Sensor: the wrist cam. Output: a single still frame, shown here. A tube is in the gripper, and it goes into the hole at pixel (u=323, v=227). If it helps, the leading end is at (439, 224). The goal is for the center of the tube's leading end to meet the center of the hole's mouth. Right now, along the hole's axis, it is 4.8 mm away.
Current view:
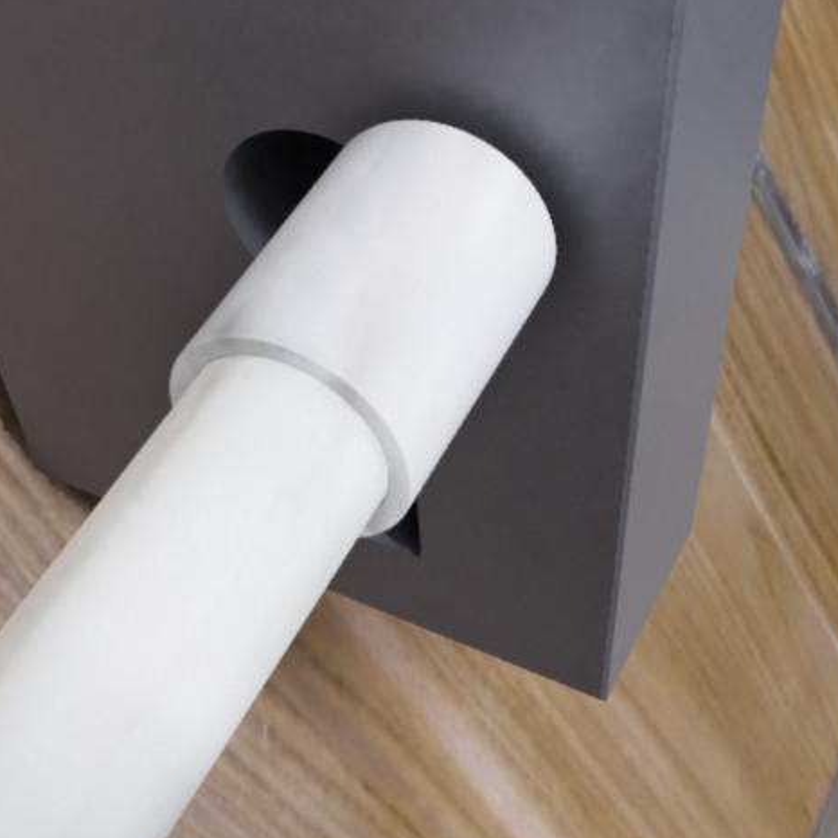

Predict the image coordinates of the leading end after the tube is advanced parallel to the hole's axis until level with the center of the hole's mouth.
(454, 202)

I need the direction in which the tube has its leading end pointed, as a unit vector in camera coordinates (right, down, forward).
[0.52, -0.70, 0.50]

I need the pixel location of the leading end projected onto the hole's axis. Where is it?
(308, 248)

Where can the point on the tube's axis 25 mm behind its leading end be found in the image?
(356, 342)

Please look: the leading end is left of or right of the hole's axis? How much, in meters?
0.013 m right

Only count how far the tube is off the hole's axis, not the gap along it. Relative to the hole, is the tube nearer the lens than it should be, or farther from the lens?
Nearer

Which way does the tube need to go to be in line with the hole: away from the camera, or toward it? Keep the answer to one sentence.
It needs to go away from the camera.

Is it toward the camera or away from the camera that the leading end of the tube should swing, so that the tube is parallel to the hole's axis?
toward

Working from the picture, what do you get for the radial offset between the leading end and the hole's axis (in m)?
0.025

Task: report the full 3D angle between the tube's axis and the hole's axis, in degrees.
4
